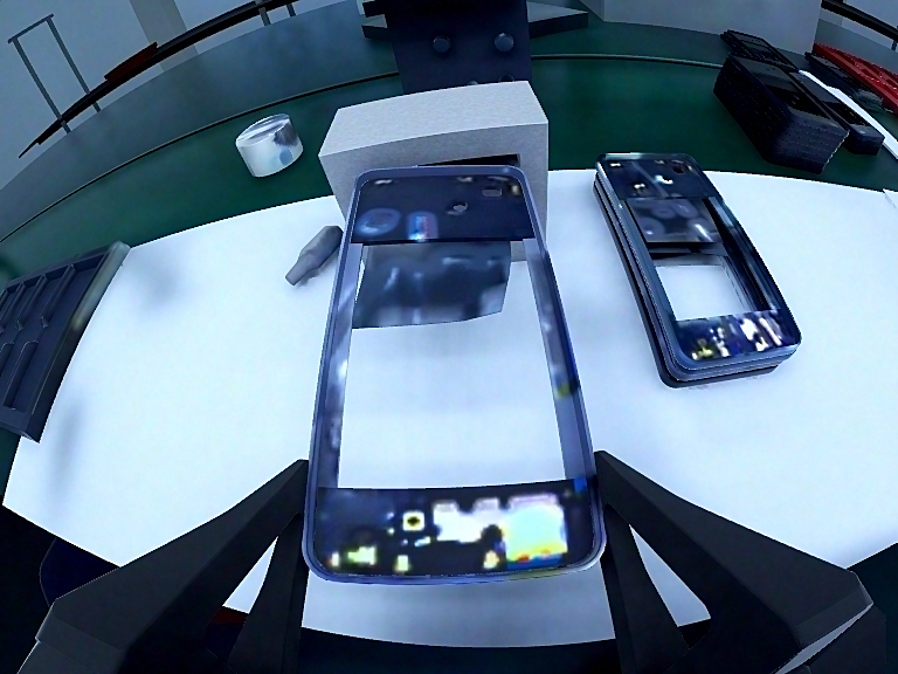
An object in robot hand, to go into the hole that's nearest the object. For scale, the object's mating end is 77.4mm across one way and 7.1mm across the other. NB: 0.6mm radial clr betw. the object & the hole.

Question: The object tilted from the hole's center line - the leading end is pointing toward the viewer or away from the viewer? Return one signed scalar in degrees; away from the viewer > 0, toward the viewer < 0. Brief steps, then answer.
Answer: Leading end at (440, 171)
50 mm back along its center line: (443, 243)
If it were straight, that would be at (441, 243)
The difference has a component of 0.1 px toward the viewer
At about 1.91 px/mm, that's 0.1 / 1.91 = 0.1 mm
Its back end leans asin(0.1 / 50) = 0° that way
So: 0
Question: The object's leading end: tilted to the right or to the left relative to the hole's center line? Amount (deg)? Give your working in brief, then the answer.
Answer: Leading end at (440, 171)
50 mm back along its center line: (443, 243)
If it were straight, that would be at (441, 243)
The difference has a component of 1.2 px to the right
At about 2.65 px/mm, that's 1.2 / 2.65 = 0.5 mm
Its back end leans asin(0.5 / 50) = 1° that way, so its leading end points to the left
So: 1 degree left
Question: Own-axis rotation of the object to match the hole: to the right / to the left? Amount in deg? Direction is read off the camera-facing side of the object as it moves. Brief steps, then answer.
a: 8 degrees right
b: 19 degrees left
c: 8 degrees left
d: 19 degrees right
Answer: Across its leading end, its midline runs from (367, 175) to (513, 170)
Matched to the hole, that would run from (369, 183) to (513, 162)
So it's rolled about 8° to the right
So: c
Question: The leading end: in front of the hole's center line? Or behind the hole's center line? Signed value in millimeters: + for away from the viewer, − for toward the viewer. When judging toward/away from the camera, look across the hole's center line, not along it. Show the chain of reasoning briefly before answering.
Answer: Leading end at (440, 171), hole at (439, 169)
Gap along the axis ≈ 7.5 mm
Pushed straight in, it lands at (440, 162)
Its miss has a component of 6.7 px toward the viewer
Scale that way ≈ 1.71 px/mm
Offset = 6.7 / 1.71 = 3.9 mm
So: -3.9
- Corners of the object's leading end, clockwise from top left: (366, 169), (514, 164), (512, 176), (368, 181)
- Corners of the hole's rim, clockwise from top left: (359, 175), (520, 153), (520, 167), (364, 188)
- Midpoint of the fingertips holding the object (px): (452, 476)
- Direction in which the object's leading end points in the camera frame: [-0.04, -0.83, 0.56]
